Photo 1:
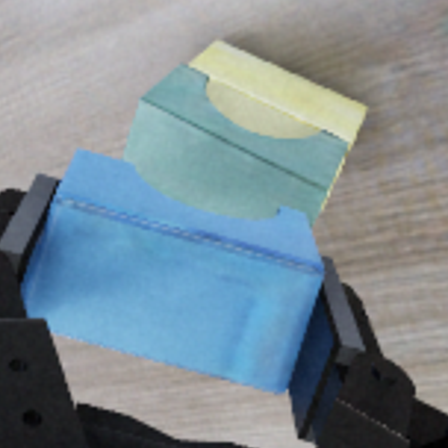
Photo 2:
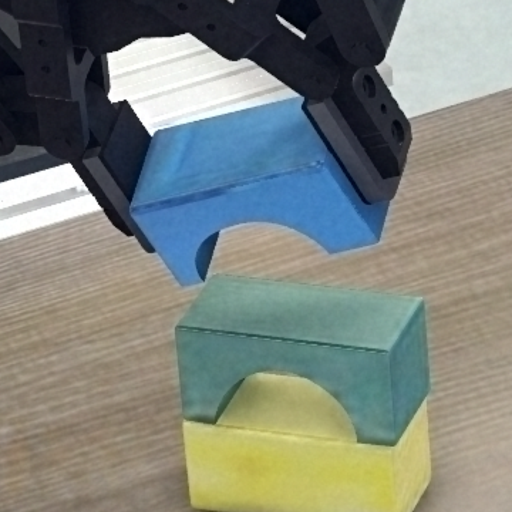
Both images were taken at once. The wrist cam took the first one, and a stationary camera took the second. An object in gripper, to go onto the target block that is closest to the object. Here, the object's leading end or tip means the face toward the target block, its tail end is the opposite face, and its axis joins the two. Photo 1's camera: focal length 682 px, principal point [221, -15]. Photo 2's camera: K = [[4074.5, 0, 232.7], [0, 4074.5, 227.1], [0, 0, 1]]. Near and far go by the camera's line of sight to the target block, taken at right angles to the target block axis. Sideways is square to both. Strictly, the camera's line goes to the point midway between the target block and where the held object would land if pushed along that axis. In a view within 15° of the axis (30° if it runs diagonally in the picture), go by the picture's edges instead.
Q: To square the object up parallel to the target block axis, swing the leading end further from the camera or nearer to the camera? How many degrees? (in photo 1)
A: Nearer, 23°
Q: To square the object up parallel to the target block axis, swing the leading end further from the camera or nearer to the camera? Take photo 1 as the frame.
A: Nearer
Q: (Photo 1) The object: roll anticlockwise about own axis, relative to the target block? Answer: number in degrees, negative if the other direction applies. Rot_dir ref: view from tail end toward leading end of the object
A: 2
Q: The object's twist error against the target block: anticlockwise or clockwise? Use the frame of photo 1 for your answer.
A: The twist error is anticlockwise.
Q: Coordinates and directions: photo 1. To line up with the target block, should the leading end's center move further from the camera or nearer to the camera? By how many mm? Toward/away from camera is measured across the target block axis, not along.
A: Further, 0.3 mm
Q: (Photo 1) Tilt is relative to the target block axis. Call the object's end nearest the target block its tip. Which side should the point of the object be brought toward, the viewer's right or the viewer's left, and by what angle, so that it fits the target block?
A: The viewer's right, 15°
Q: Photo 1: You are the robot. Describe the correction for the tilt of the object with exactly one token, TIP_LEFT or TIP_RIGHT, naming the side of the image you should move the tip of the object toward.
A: TIP_RIGHT
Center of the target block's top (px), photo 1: [214, 182]
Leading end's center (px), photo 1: [175, 235]
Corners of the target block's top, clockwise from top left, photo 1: [137, 95], [328, 190], [293, 272], [115, 175]
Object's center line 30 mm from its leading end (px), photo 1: [173, 297]
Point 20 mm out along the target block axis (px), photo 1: [185, 220]
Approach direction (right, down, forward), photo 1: [0.37, -0.25, 0.89]
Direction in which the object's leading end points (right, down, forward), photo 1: [-0.05, -0.08, 1.00]
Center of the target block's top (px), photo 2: [299, 311]
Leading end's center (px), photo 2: [291, 224]
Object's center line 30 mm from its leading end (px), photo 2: [235, 148]
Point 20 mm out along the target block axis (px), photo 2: [294, 246]
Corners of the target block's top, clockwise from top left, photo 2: [211, 270], [425, 295], [390, 353], [172, 326]
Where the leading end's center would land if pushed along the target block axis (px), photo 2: [298, 311]
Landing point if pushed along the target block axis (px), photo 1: [215, 182]
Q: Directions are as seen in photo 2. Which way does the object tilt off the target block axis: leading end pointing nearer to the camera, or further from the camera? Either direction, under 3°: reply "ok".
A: Further
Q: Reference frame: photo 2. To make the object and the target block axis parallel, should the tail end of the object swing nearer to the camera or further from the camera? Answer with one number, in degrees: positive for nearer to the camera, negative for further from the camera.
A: -10
